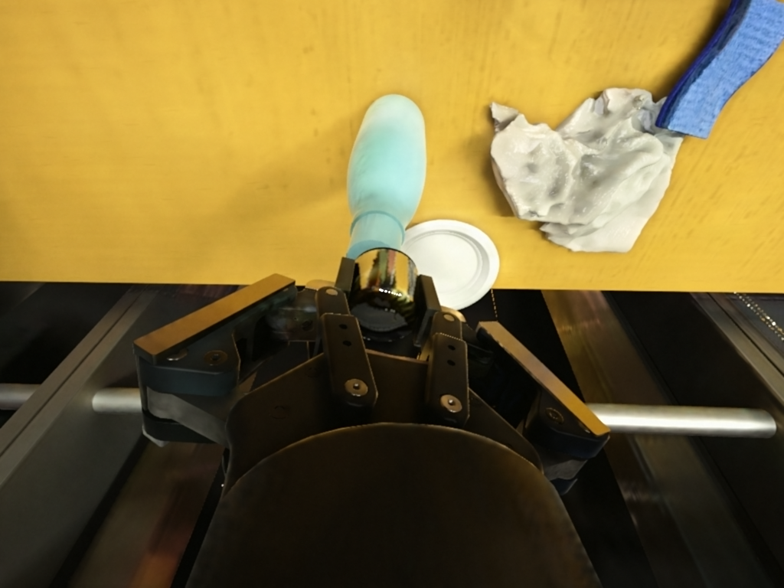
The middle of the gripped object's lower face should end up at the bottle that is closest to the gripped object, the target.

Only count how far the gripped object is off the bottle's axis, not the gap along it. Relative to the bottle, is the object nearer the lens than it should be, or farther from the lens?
Nearer

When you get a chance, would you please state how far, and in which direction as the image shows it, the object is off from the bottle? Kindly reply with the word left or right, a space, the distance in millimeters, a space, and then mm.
right 8 mm

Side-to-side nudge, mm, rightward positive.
-8 mm

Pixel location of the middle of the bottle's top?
[372, 263]

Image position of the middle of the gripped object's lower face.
[384, 274]

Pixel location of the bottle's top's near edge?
[375, 240]

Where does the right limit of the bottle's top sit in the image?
[399, 267]

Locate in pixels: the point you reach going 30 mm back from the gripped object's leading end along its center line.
[380, 312]

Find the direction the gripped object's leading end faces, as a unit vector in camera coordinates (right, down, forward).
[0.05, -0.66, 0.75]

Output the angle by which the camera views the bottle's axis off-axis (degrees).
37°

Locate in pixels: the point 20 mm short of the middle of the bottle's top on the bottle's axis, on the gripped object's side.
[369, 285]

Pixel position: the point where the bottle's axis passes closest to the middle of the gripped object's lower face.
[370, 278]

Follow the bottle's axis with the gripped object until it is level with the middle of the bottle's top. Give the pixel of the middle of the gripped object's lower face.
[386, 258]

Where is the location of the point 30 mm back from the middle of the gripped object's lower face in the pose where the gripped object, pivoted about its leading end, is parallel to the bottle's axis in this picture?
[380, 312]

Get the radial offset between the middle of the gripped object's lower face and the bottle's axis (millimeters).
9 mm
